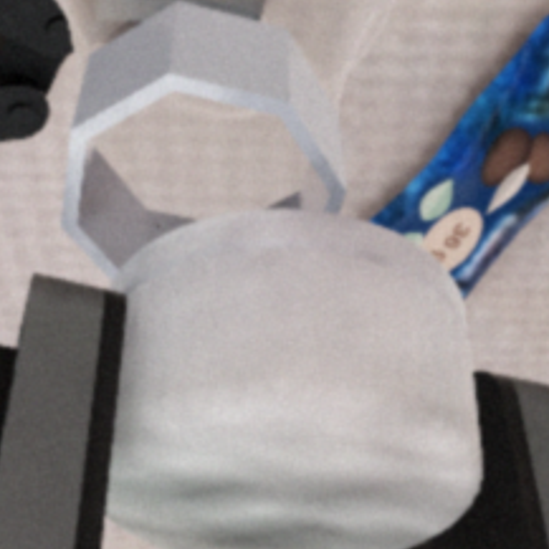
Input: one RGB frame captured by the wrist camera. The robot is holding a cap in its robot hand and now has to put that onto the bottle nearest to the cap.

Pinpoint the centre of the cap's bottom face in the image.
(285, 329)
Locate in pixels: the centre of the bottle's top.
(202, 208)
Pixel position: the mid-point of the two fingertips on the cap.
(277, 455)
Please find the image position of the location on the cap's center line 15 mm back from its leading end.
(284, 482)
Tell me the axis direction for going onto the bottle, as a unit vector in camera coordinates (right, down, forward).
[-0.04, -0.74, 0.67]
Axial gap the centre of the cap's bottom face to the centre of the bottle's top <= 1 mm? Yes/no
no
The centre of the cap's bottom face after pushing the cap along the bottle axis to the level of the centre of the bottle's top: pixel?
(283, 257)
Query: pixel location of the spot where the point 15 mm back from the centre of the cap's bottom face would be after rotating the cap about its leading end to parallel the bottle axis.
(288, 459)
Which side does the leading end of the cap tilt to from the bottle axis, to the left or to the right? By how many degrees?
right, 1°
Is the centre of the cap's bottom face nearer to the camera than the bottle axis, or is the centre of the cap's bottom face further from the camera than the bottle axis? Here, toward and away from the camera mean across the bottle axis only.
further
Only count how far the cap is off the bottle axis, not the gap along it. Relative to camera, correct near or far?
Near
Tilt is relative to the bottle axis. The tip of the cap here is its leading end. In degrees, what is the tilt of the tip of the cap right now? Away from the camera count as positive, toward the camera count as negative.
-13°
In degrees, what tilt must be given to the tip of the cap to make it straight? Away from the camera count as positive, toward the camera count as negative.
+13°
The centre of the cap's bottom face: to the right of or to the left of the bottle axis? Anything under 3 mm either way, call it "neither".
right
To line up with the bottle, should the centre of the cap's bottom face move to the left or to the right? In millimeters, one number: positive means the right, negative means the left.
-8
